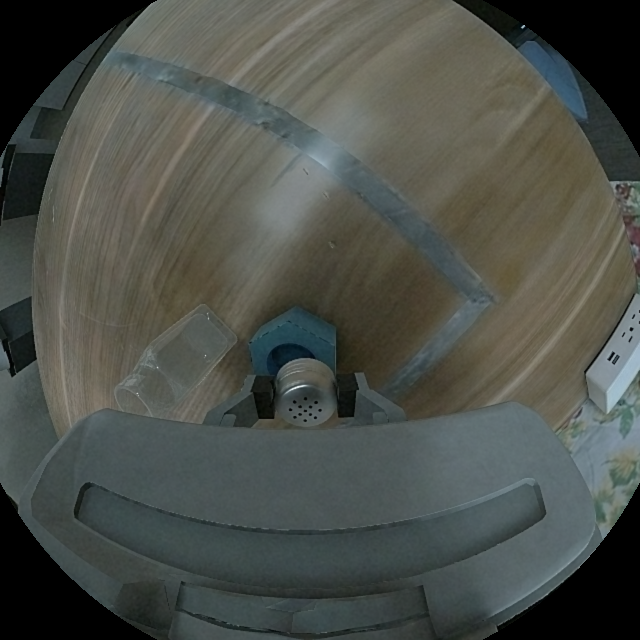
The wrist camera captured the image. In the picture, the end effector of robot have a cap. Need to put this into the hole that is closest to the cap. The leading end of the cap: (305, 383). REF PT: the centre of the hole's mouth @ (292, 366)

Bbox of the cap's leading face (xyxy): [276, 358, 335, 405]
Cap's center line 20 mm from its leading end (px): (305, 407)
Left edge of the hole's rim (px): (266, 359)
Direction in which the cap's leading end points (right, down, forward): [-0.04, -0.36, 0.93]
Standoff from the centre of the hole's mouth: 21.6 mm
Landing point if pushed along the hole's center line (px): (310, 363)
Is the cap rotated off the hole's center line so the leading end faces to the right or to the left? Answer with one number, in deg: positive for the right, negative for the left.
-6
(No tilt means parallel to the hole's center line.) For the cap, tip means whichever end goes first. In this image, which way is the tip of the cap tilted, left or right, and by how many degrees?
Left, 6 degrees
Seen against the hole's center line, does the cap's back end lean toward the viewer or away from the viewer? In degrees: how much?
Toward, 2 degrees
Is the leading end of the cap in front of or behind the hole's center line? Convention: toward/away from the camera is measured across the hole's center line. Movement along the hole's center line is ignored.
In front
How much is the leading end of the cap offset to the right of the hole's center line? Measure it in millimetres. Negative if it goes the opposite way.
10.4
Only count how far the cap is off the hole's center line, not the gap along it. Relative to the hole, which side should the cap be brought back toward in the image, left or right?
Left
